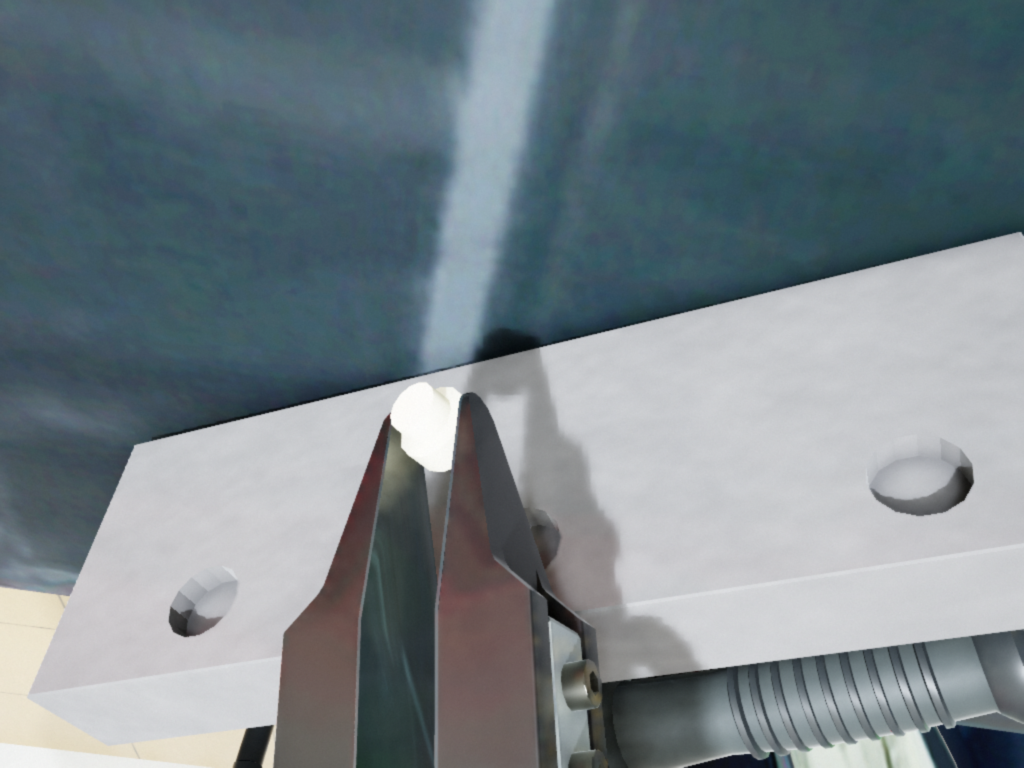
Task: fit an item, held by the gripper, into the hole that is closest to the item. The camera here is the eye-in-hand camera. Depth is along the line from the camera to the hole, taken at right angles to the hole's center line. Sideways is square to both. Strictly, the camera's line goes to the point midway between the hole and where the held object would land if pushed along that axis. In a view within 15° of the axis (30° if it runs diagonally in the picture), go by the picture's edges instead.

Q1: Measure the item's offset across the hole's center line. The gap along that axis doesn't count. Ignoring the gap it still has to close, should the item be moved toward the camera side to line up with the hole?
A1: No
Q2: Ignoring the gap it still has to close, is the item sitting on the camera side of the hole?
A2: Yes
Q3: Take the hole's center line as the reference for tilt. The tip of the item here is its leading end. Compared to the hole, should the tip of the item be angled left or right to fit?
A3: Left.
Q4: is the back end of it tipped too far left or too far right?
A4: left
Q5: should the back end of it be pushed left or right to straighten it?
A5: right
